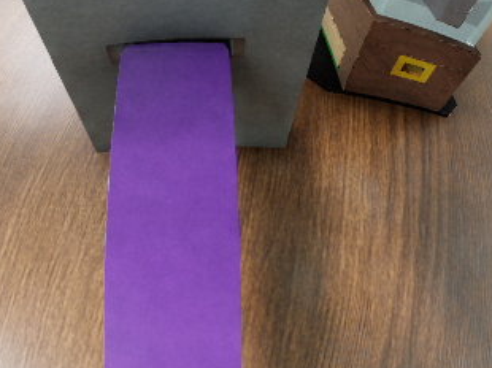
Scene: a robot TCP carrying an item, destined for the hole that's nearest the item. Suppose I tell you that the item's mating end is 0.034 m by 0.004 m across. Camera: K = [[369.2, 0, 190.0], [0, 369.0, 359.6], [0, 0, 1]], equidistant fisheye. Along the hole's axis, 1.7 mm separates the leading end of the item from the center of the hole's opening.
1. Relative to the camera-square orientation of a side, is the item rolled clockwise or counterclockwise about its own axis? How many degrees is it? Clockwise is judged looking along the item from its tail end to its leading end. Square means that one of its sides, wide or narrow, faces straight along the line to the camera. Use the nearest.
Counterclockwise, 3°

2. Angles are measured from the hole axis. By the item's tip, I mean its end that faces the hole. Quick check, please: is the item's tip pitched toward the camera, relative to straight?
Yes

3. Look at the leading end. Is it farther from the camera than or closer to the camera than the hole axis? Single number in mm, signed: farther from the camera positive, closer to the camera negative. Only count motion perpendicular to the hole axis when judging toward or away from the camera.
-3.6

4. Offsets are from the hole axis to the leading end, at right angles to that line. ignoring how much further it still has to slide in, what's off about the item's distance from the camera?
it's too close

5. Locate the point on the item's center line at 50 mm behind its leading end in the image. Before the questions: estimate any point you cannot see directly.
(172, 165)

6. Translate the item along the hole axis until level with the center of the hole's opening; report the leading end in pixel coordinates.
(175, 41)

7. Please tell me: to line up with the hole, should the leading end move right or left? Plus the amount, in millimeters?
Right, 0.2 mm

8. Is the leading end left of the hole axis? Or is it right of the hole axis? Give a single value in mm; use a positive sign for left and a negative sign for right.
0.2

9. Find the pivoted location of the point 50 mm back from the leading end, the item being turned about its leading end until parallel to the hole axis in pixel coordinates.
(171, 156)

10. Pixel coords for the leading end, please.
(175, 44)

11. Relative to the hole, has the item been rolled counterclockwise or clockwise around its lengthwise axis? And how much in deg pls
Clockwise, 3°

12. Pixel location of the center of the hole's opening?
(175, 49)
